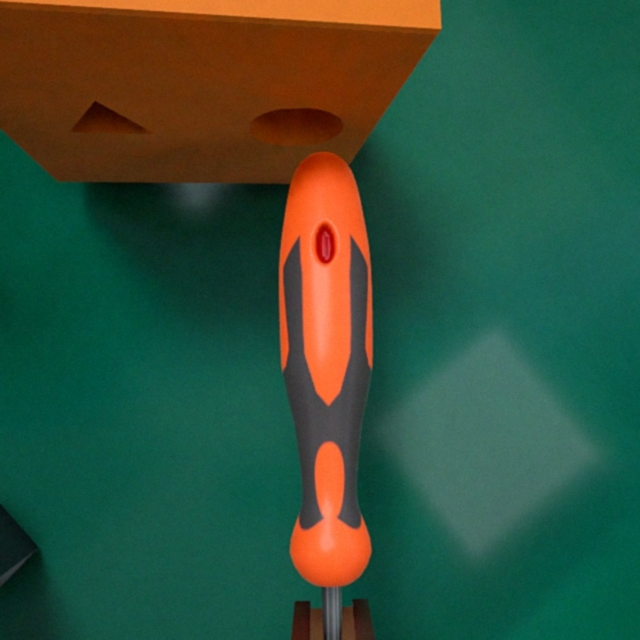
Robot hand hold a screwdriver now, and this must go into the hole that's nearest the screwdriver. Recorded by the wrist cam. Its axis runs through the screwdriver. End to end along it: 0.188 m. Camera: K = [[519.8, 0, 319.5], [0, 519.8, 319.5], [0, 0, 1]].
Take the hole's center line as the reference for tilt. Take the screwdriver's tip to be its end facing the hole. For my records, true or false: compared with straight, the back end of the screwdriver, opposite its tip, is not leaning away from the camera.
True

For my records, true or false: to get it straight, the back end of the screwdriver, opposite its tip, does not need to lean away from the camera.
False

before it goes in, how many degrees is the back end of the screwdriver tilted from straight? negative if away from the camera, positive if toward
+11.4°

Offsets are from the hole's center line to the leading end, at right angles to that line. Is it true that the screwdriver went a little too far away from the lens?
No

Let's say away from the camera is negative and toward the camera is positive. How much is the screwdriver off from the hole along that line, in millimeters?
+4 mm

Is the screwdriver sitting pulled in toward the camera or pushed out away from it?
Pulled in toward the camera, 4 mm.

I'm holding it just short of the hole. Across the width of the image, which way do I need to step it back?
To the left.
